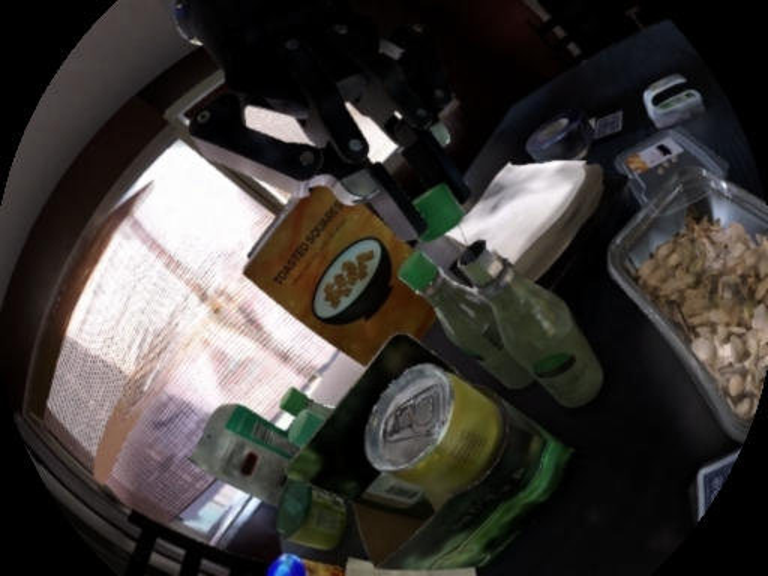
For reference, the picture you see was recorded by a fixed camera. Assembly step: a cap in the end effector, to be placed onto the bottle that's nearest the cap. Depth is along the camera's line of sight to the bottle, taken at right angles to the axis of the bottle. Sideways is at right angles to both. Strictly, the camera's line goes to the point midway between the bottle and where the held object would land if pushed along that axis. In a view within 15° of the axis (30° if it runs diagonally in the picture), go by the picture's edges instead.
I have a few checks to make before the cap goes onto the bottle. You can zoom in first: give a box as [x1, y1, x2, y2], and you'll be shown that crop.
[390, 150, 540, 300]
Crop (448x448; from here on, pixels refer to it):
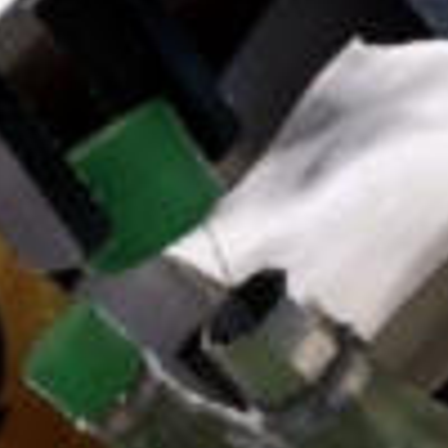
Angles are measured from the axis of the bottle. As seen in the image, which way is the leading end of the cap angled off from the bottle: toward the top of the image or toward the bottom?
bottom
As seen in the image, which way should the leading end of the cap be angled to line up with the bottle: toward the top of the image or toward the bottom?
top
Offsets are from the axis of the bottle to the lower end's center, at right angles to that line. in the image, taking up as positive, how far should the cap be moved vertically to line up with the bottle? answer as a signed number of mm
+1.5 mm
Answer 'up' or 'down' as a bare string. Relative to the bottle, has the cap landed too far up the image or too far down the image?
down
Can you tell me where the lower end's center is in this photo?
[159, 234]
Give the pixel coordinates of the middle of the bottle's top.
[244, 308]
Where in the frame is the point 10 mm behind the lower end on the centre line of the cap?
[124, 182]
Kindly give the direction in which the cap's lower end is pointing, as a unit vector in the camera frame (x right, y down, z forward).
[0.59, 0.76, 0.27]
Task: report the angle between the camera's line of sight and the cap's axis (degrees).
78
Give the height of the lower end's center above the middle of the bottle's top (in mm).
21.4
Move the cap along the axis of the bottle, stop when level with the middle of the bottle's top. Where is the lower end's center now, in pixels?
[244, 321]
